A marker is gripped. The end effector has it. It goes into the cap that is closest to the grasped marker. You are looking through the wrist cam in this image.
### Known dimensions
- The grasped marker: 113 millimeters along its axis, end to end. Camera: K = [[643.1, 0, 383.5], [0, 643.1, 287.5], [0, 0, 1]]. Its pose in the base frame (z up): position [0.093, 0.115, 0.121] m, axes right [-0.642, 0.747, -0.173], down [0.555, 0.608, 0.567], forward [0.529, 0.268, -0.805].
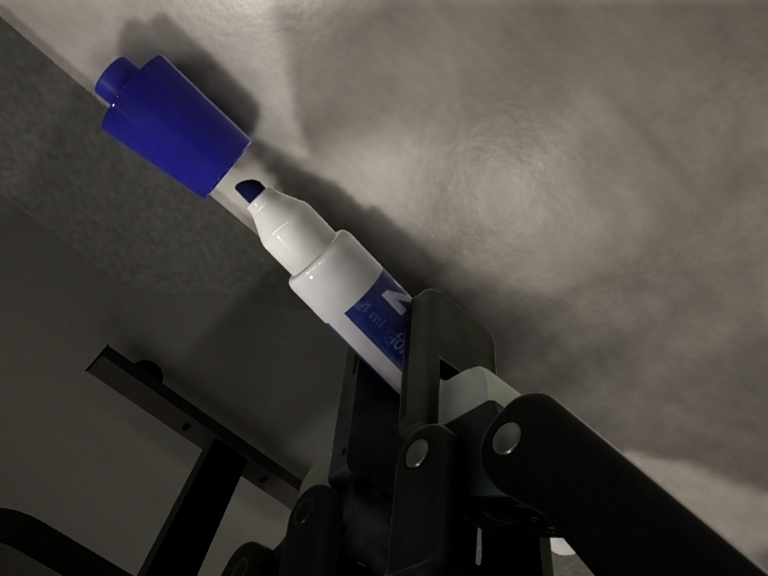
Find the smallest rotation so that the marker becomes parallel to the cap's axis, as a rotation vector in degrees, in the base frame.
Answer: [-6, 0, 4]
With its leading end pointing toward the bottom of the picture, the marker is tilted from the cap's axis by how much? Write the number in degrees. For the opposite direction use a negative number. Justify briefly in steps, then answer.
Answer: Leading end at (239, 182)
30 mm back along its center line: (339, 285)
If it were straight, that would be at (350, 271)
The difference has a component of 16.9 px toward the bottom of the picture
At about 4.61 px/mm, that's 16.9 / 4.61 = 3.7 mm
Its tail end leans asin(3.7 / 30) = 7° that way, so its leading end points toward the top of the picture
So: -7
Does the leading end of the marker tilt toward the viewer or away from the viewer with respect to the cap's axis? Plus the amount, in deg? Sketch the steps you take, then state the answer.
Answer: If it were straight, the marker would be seen about 90° from end-on
It's seen about 87° from end-on
Its tail end leans 90 - 87 = 3° toward the viewer, so its leading end points away from the viewer
So: 3 degrees away
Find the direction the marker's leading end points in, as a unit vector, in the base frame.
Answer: [-0.07, -0.99, -0.11]
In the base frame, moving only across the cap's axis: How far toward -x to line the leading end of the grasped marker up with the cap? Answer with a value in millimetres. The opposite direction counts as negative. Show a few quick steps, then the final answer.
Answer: Move toward the bottom of the picture ≈ -0.6 mm, along [0.83, 0.00, 0.56]
Move away from the viewer ≈ -0.2 mm, along [0.56, 0.00, -0.83]
x: -0.6 × 0.83 + -0.2 × 0.56 = -0.6 mm
So: +0.6
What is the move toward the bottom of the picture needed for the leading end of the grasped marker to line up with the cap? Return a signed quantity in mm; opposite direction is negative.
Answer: -0.6
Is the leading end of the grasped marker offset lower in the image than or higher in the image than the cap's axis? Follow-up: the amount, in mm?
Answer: 0.6 mm lower
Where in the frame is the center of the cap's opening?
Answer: (228, 169)
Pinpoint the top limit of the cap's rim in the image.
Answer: (249, 144)
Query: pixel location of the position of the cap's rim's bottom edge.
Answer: (207, 195)
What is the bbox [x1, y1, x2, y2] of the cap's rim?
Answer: [207, 144, 249, 195]
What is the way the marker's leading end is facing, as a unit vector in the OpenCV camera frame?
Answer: [-0.68, -0.71, -0.21]
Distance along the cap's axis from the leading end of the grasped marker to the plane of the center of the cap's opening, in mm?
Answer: 3.2 mm
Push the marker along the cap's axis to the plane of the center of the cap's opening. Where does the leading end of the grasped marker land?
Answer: (226, 172)
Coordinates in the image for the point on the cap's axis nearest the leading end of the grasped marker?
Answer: (240, 179)
